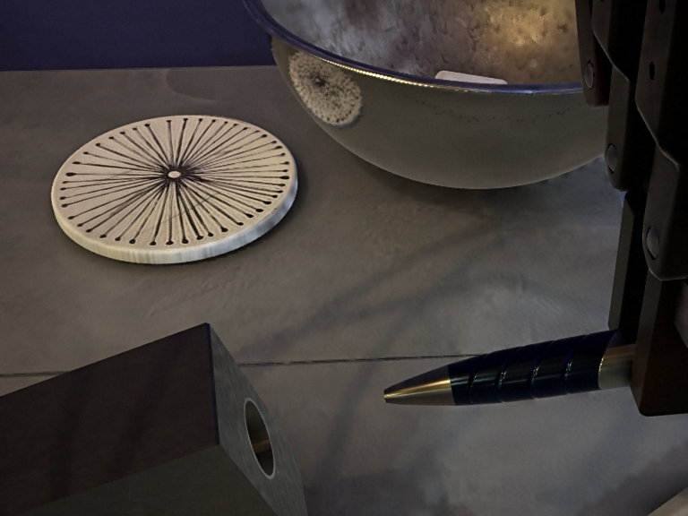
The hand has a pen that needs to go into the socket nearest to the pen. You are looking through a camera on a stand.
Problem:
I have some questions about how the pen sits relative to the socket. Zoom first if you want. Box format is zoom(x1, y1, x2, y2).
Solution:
zoom(190, 106, 600, 516)
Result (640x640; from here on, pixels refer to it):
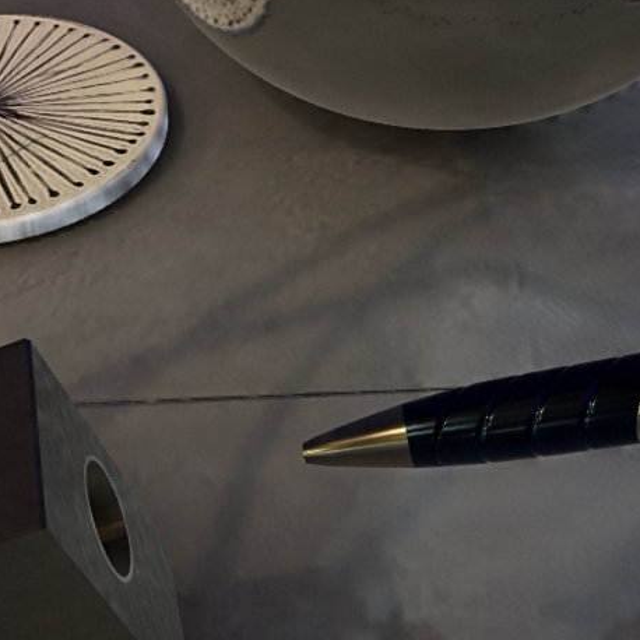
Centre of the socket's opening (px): (108, 517)
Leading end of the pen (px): (304, 453)
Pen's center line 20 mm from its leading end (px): (454, 428)
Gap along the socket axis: 28.3 mm
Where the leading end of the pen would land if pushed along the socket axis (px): (107, 521)

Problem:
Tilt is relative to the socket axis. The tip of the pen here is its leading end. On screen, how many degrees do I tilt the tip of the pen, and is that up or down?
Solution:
9°, down

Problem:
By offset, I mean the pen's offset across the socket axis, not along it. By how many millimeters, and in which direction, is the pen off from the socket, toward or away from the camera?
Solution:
1.6 mm toward the camera

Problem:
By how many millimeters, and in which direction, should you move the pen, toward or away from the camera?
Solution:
1.6 mm away from the camera

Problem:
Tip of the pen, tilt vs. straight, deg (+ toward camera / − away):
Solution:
-4°

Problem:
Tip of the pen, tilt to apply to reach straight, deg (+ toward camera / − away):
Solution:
4°
